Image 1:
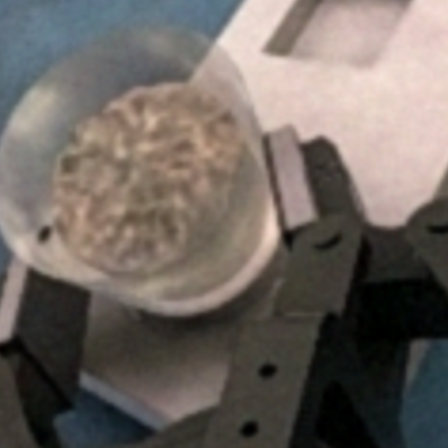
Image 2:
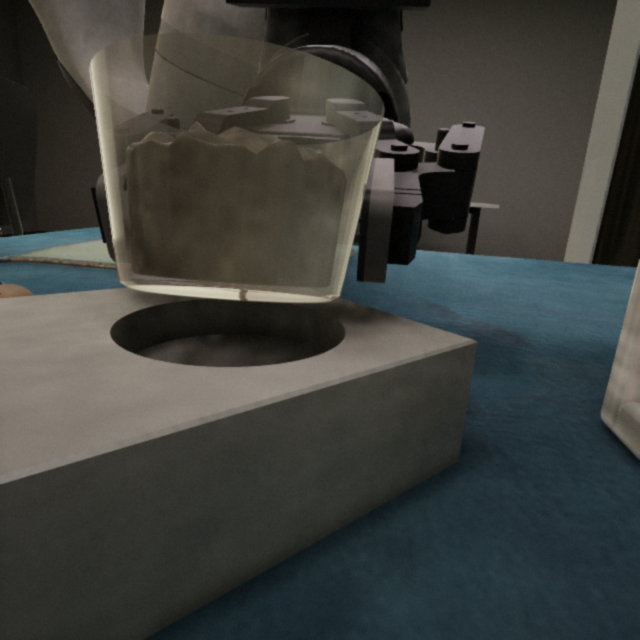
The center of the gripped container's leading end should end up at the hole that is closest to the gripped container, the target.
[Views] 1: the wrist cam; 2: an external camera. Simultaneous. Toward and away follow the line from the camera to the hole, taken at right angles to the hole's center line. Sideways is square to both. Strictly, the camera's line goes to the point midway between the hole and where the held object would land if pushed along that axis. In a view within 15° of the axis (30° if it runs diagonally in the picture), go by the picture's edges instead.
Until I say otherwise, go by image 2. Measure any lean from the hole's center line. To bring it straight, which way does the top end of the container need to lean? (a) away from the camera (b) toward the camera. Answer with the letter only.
b

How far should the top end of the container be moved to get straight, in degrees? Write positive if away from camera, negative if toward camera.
-10°

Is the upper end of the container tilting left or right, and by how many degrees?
Right, 3 degrees
